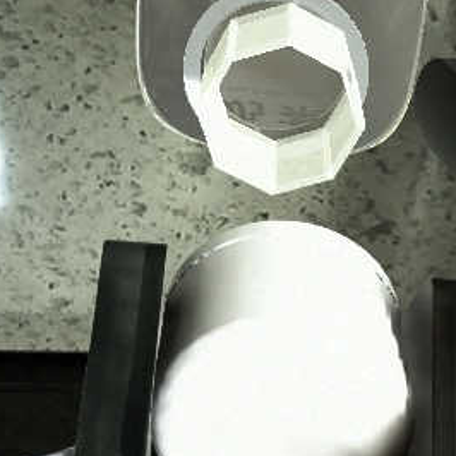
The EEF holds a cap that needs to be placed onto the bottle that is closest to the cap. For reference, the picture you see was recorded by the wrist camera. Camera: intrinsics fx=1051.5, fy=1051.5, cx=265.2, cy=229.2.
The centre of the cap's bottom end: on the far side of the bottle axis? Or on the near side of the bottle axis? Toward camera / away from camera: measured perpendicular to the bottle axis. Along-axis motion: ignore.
far side
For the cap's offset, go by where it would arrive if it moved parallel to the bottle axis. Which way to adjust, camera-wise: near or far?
Near.
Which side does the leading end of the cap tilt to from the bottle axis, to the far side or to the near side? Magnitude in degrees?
near side, 1 degree
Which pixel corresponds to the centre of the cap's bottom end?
(282,322)
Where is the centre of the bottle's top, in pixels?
(281,119)
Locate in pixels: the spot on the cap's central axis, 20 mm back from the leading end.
(282,418)
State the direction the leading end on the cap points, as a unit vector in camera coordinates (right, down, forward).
[0.01, -0.48, 0.88]
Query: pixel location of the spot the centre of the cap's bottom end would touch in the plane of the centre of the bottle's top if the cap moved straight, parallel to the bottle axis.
(280,203)
